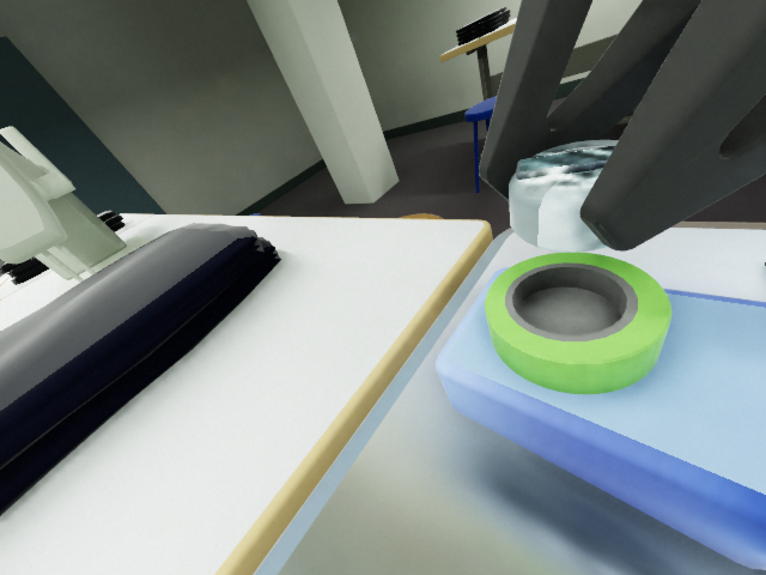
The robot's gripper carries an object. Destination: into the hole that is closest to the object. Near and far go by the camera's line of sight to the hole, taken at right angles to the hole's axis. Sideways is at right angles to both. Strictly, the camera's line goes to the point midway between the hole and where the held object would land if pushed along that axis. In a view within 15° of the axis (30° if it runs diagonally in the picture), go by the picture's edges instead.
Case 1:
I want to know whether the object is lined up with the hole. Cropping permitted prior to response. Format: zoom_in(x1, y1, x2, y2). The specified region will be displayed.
zoom_in(420, 110, 720, 410)
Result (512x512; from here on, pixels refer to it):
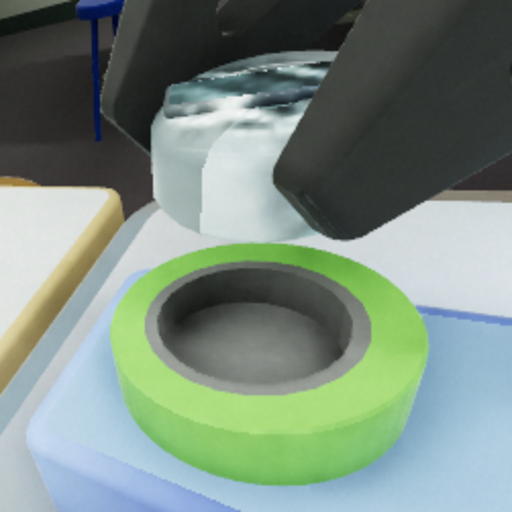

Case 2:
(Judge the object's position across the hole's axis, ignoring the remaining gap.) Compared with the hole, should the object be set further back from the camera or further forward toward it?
Further forward

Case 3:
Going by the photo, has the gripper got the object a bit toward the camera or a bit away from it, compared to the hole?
A bit away from the camera, 1.3 mm.

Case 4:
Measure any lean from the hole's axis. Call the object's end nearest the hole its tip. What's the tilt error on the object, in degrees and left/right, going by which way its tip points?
4° left

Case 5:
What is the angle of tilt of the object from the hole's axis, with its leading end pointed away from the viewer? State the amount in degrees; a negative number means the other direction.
3
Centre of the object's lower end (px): [258, 183]
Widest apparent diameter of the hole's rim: 196 px
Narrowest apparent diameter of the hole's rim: 117 px
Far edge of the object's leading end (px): [258, 133]
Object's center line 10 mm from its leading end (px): [268, 102]
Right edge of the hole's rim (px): [353, 323]
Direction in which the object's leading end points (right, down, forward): [0.32, 0.69, 0.65]
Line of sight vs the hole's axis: 46°

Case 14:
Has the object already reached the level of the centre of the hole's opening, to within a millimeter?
No
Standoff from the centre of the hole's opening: 21.6 mm
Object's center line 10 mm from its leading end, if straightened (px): [260, 101]
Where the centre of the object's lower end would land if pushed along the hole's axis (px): [254, 314]
